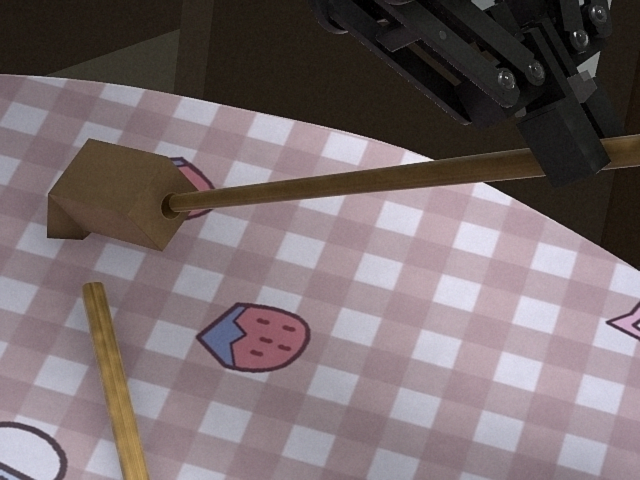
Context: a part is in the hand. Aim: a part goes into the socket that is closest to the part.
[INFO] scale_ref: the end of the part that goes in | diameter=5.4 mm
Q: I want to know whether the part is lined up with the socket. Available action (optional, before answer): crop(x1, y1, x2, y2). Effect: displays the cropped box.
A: crop(130, 150, 230, 250)
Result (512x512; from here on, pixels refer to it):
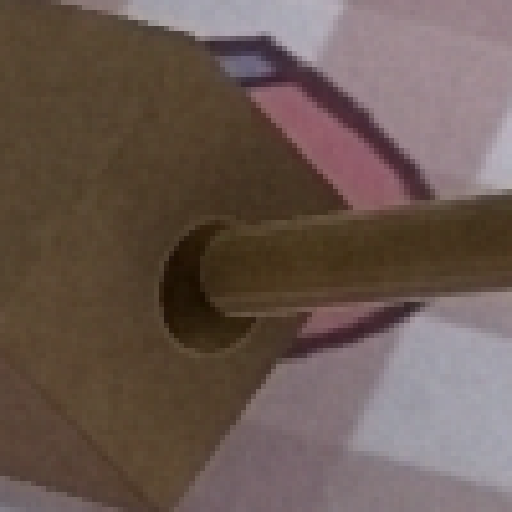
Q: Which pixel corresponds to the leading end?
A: (223, 274)
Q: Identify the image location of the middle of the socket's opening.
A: (213, 287)
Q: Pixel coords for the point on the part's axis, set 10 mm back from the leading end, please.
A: (340, 261)
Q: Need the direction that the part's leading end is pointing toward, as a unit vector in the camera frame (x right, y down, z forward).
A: [-0.69, 0.06, 0.72]
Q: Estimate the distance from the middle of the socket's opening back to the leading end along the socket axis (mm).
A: 2.7 mm
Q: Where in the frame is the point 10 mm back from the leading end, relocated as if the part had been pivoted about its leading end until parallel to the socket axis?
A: (332, 302)
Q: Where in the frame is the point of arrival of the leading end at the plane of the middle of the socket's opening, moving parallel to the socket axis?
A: (195, 267)
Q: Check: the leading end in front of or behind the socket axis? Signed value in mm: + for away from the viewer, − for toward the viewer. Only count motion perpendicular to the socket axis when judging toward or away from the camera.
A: -1.6
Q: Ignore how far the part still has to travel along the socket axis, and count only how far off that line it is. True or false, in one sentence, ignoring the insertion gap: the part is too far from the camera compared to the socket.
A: False, it is not too far from the camera.
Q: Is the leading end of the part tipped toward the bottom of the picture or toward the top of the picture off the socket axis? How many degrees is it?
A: Down, 13°
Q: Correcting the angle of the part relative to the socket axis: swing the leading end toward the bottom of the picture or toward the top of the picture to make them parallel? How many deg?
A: Up, 13°
